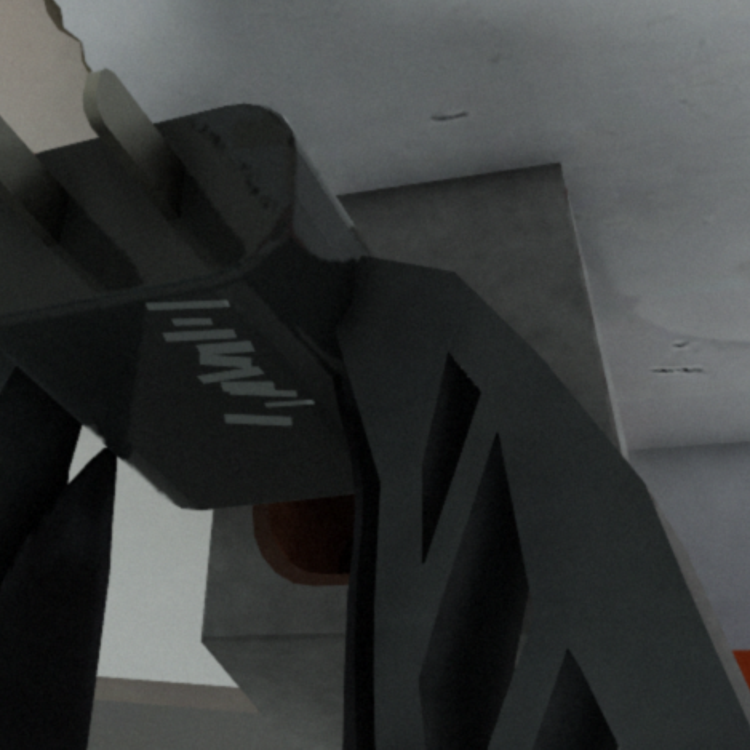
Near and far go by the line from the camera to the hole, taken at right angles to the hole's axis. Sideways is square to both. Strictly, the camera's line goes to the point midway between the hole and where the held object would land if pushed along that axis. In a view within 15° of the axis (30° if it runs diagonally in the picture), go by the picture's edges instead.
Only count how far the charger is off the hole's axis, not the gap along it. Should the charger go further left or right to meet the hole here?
right
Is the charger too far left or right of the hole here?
left
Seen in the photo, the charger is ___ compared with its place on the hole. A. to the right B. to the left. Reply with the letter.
B
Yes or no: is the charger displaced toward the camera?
Yes
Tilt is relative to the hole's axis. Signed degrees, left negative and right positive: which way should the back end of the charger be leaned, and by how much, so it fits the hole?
+6°
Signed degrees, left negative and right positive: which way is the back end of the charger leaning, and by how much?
-6°
